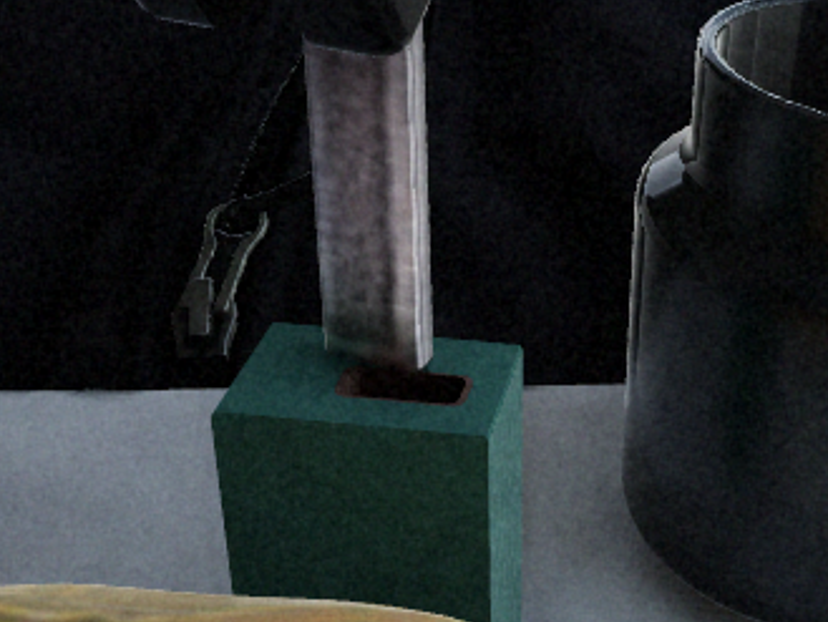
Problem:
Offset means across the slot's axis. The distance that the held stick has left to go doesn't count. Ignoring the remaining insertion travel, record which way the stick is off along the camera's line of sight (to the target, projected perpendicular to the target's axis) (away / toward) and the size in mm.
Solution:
Away, 5.0 mm
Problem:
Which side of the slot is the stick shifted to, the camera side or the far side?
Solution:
The far side, 5.0 mm.
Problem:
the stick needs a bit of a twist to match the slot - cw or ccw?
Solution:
ccw
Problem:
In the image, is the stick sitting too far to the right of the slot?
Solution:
No
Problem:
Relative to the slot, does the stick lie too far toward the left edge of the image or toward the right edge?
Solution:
It lies too far toward the left edge.
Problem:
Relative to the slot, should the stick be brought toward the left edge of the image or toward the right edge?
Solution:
It should be brought toward the right edge.
